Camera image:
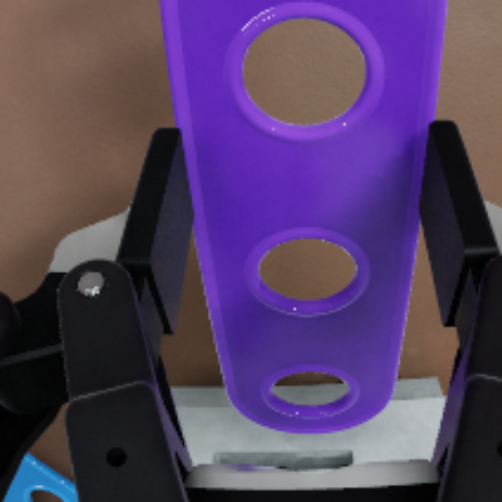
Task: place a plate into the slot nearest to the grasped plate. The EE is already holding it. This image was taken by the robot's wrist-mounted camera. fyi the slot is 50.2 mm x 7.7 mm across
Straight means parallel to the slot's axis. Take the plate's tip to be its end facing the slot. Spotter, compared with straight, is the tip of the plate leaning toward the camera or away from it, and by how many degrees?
Toward the camera, 4°

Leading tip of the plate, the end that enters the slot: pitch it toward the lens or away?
Away

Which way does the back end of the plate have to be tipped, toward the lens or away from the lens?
Toward the lens

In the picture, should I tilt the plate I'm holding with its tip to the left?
No

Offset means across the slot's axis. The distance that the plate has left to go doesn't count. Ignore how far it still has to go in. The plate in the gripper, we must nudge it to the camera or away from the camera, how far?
To the camera, 5.5 mm.

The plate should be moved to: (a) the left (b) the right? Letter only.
a
